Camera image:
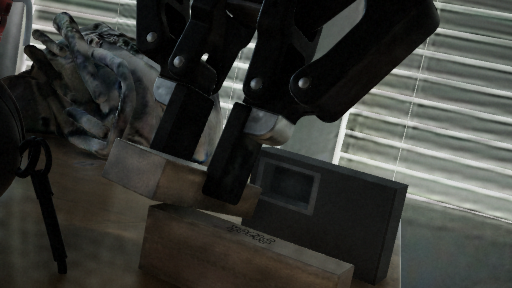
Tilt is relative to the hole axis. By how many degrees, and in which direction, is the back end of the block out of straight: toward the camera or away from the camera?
7°, toward the camera
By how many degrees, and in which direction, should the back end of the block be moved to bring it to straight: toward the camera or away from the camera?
7°, away from the camera
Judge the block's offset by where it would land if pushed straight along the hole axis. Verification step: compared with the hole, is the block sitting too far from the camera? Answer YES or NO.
YES
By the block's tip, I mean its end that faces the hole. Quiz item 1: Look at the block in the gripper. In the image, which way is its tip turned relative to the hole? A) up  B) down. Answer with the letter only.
B
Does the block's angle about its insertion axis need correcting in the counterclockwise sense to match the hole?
Yes.
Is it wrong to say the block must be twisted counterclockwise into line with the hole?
No
